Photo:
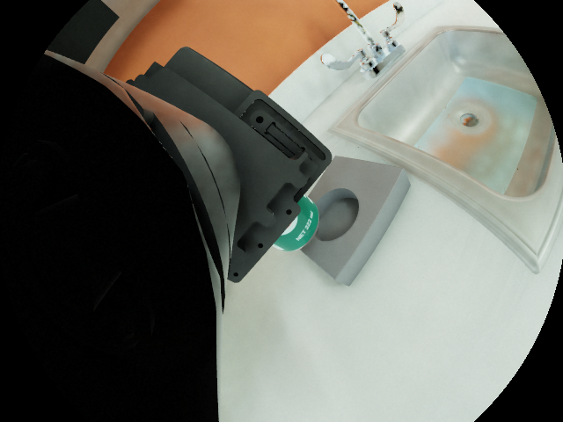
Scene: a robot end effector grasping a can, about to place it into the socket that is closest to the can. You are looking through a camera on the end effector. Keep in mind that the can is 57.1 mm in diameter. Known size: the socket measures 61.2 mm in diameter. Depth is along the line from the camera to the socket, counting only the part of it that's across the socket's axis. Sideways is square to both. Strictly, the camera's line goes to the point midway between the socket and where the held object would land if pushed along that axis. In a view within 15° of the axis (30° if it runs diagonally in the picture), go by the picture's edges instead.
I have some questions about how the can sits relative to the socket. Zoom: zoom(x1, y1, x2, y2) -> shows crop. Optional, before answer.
zoom(230, 110, 390, 270)
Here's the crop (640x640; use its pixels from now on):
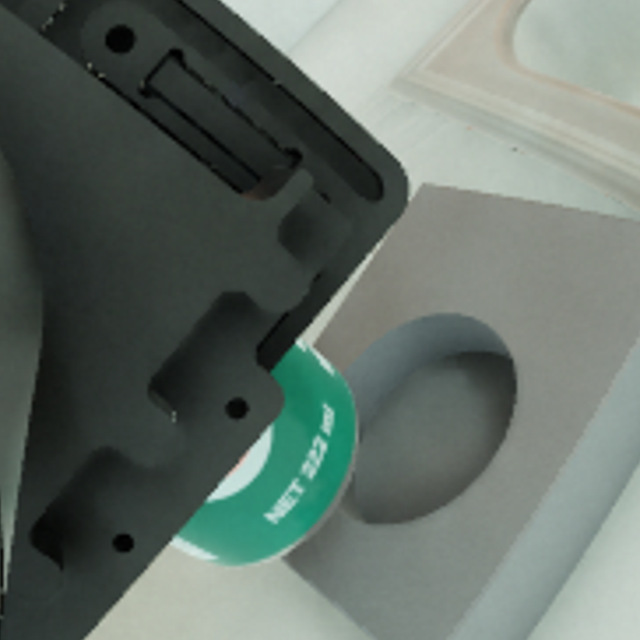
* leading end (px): (279, 470)
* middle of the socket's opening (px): (409, 413)
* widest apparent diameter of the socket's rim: 238 px
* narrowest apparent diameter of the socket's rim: 170 px
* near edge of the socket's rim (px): (487, 466)
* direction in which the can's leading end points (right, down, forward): [0.69, 0.47, 0.56]
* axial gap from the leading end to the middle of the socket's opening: 17 mm
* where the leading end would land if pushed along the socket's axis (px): (319, 497)
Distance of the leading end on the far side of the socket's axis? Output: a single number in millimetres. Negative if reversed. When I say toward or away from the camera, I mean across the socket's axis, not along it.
7
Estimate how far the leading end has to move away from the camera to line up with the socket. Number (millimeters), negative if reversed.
-7
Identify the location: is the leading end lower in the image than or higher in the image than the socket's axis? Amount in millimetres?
lower, 31 mm
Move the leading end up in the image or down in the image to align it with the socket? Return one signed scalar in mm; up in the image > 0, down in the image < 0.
31
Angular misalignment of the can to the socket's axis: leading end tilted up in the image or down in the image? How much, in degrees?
up, 0.4°
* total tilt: 0.8°
